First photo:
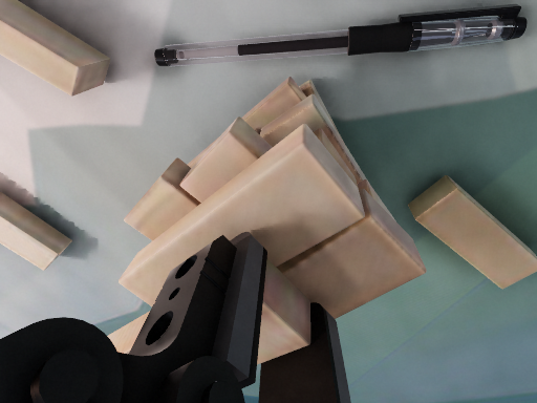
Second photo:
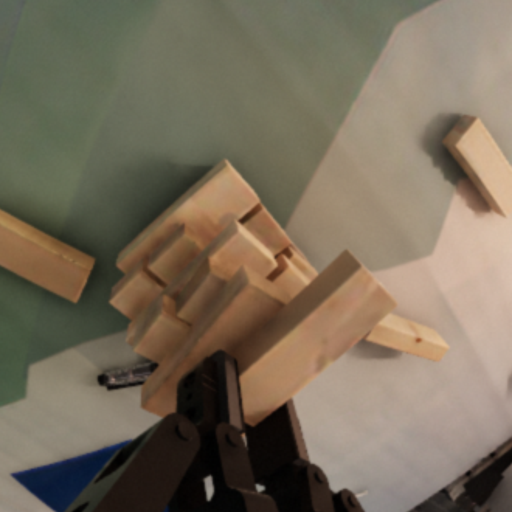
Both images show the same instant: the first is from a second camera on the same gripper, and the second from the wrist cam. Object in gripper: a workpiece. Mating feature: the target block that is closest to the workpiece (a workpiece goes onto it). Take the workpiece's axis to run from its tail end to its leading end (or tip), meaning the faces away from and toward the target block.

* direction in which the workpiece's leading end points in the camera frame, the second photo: [-0.19, -0.37, 0.91]
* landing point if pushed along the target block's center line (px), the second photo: (292, 332)
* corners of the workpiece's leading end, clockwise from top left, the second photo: (203, 377), (346, 247), (382, 285), (247, 402)
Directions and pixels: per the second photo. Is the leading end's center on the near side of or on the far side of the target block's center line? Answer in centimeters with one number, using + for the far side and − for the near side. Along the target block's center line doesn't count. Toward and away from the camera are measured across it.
-2.6
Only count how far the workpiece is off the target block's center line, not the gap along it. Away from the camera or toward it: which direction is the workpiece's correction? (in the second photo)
Away from the camera.
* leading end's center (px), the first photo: (196, 320)
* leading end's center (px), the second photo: (293, 333)
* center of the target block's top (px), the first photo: (224, 254)
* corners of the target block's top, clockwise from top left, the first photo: (114, 282), (304, 139), (369, 218), (175, 325)
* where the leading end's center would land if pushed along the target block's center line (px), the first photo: (197, 318)
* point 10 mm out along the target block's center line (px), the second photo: (273, 407)
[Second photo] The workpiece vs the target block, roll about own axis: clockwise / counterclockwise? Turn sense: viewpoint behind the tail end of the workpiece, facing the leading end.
clockwise
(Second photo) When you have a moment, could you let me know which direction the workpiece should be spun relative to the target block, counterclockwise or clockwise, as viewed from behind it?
Counterclockwise
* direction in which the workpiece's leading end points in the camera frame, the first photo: [0.10, -0.52, 0.85]
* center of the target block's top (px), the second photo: (268, 391)
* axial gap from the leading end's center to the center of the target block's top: 0.1 cm
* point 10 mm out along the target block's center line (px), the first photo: (215, 281)
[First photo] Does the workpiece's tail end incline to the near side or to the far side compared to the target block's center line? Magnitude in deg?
0 deg
